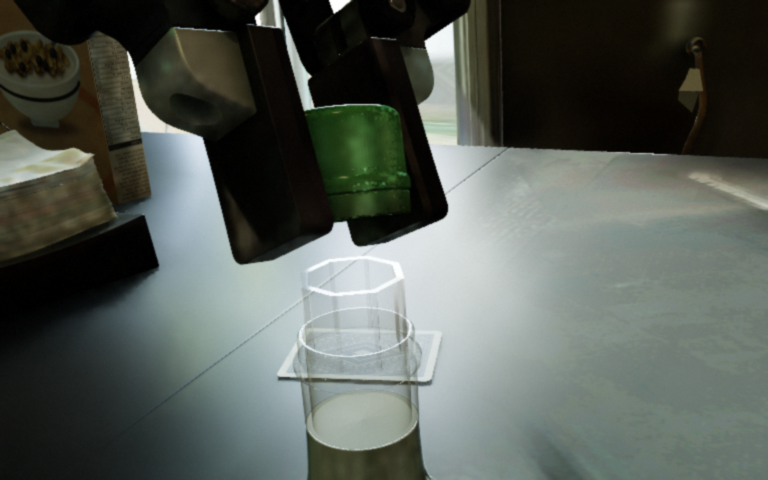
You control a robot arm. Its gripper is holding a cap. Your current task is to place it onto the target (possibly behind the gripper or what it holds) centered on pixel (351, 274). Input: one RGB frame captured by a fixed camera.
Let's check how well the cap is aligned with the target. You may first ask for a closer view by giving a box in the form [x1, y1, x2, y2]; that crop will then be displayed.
[200, 70, 470, 340]
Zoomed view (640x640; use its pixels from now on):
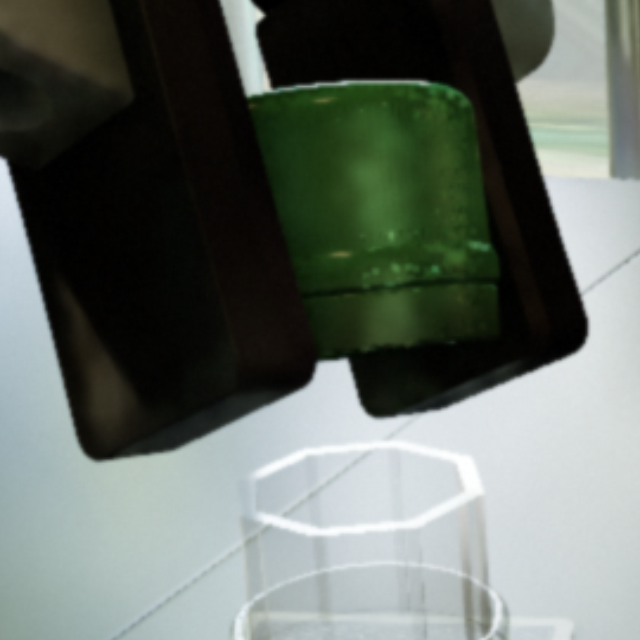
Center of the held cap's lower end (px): [342, 356]
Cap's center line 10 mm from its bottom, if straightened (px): [333, 233]
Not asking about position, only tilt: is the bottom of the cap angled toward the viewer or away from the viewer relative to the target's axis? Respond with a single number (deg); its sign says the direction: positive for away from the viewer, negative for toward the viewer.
-19
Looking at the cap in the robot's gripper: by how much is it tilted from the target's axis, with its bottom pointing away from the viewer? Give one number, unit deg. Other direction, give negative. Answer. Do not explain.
-19
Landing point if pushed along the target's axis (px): [353, 486]
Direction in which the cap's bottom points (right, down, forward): [0.11, 0.99, 0.01]
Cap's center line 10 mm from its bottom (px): [328, 230]
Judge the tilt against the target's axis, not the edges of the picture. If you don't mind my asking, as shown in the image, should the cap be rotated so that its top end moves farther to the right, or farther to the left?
Its top end should move 2° farther to the right.
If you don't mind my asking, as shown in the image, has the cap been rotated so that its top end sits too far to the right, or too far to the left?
Its top end sits 2° too far to the left.
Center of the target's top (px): [357, 485]
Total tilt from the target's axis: 19 deg
